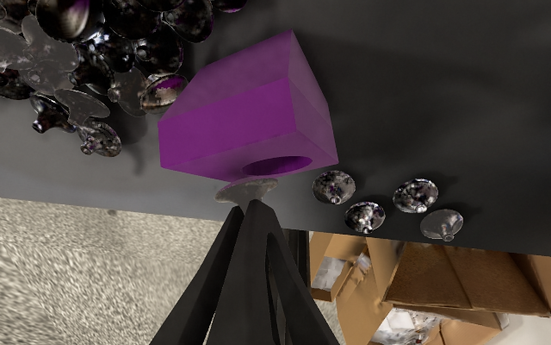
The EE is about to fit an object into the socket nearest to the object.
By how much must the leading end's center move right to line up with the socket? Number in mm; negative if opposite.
+15.6
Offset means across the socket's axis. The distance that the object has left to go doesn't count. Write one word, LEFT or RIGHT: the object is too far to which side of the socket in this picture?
LEFT
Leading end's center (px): [244, 179]
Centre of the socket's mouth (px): [276, 166]
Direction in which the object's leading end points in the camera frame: [-0.27, -0.94, 0.22]
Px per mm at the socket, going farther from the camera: 0.5
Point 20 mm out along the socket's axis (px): [282, 208]
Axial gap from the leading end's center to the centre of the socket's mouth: 4.4 mm
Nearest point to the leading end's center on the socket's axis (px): [277, 175]
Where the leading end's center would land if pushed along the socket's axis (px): [243, 170]
